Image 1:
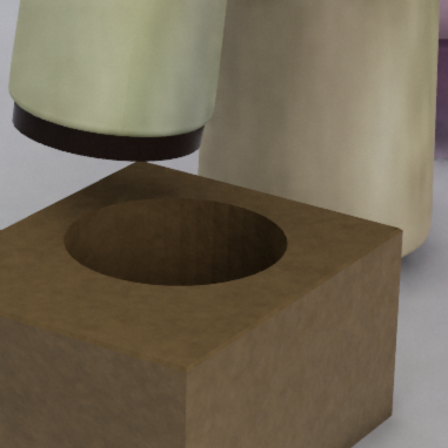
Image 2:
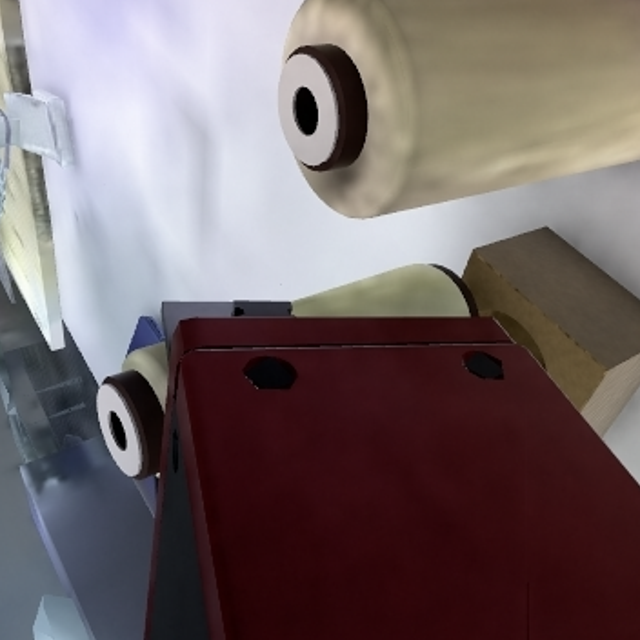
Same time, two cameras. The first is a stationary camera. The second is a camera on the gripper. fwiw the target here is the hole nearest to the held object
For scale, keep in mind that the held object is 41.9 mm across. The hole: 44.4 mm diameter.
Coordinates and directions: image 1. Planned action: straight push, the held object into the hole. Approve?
No. Swing the held object's back end 6 degrees left and 3 degrees to the near side, pivoting on its leading end. Move the held object 14 mm right and 23 mm to the near side. Then slide it straight in.
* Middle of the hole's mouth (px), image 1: [176, 239]
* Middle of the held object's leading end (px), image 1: [107, 129]
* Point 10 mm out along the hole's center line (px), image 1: [176, 193]
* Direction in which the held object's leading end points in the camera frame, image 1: [-0.16, 0.93, 0.33]
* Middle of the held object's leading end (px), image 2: [438, 315]
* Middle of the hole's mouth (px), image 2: [500, 367]
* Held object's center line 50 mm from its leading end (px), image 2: [334, 353]
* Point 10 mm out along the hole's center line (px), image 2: [481, 375]
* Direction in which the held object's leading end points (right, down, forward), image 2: [0.72, -0.22, 0.66]
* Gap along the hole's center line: 15 mm
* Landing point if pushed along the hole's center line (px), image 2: [466, 305]
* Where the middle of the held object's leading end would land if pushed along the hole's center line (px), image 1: [107, 196]
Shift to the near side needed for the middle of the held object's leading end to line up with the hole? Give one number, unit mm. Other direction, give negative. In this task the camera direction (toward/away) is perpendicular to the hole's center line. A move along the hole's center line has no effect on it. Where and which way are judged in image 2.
3
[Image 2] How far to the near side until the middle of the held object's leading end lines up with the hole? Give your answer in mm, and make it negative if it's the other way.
3
